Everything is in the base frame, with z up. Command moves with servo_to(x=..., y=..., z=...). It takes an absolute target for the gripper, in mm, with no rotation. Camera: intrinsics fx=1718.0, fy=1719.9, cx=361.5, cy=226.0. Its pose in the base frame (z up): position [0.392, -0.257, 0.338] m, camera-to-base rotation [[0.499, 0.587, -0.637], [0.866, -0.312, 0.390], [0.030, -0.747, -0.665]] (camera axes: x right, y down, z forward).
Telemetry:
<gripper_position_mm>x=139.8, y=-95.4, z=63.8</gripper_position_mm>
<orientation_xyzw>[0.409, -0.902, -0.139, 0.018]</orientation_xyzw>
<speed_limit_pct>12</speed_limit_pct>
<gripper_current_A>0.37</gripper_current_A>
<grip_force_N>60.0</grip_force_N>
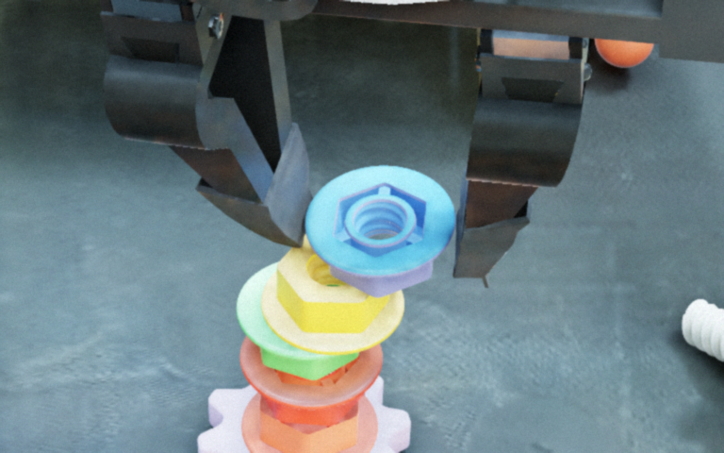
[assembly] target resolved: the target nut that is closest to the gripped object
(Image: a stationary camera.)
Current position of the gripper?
x=139.8, y=-95.4, z=63.8
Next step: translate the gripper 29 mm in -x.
servo_to(x=110.8, y=-95.4, z=63.8)
